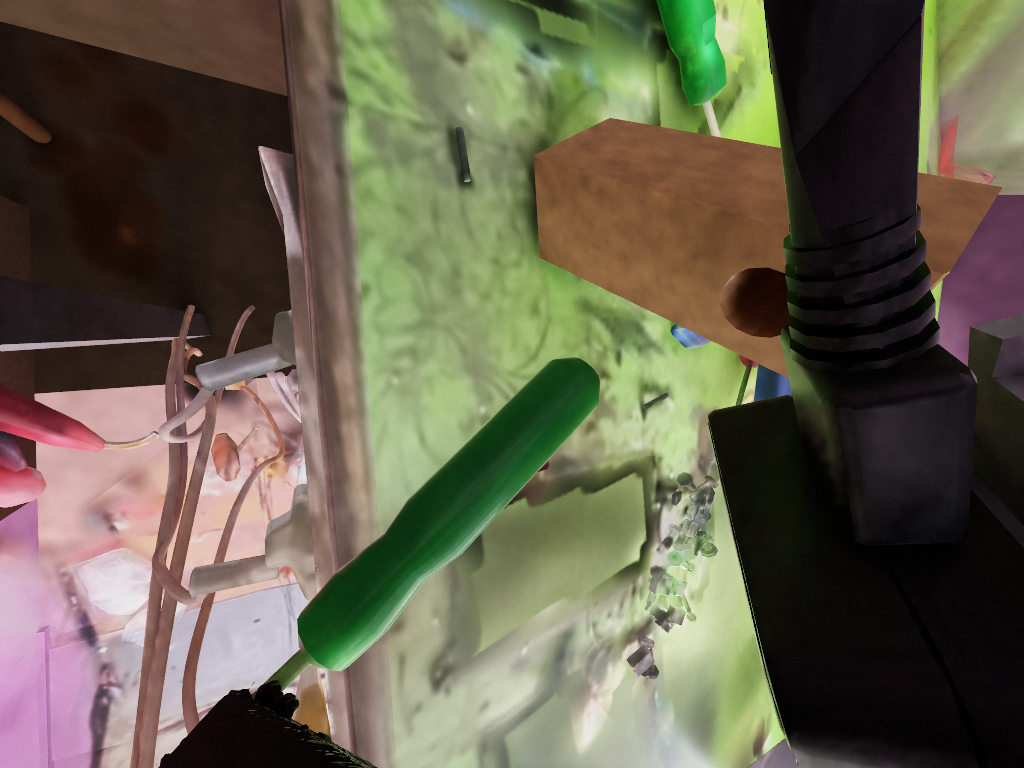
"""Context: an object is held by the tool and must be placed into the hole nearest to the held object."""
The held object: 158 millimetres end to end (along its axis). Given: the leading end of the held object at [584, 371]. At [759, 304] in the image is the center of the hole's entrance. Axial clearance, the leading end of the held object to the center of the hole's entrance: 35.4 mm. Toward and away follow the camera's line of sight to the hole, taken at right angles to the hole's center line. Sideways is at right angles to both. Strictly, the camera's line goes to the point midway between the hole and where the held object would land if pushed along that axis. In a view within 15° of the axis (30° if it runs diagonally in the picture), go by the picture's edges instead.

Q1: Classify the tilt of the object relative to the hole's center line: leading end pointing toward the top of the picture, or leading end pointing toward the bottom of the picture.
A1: Up
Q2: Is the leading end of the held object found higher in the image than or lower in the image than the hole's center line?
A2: Higher
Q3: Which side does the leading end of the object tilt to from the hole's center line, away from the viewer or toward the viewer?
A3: Toward
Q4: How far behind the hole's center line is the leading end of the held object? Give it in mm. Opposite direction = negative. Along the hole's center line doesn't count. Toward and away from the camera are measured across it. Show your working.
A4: Leading end at [584, 371], hole at [759, 304]
Gap along the axis ≈ 35.4 mm
Pushed straight in, it lands at [663, 303]
Its miss has a component of 62.0 px away from the viewer
Scale that way ≈ 3.25 px/mm
Offset = 62.0 / 3.25 = 19.1 mm
=> +19.1
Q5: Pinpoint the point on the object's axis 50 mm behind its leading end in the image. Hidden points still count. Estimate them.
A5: [439, 518]
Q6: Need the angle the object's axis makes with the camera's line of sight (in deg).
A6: 64°
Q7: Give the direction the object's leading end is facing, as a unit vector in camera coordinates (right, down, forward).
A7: [0.70, -0.66, 0.28]
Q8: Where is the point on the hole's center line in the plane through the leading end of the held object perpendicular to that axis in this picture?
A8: [675, 391]
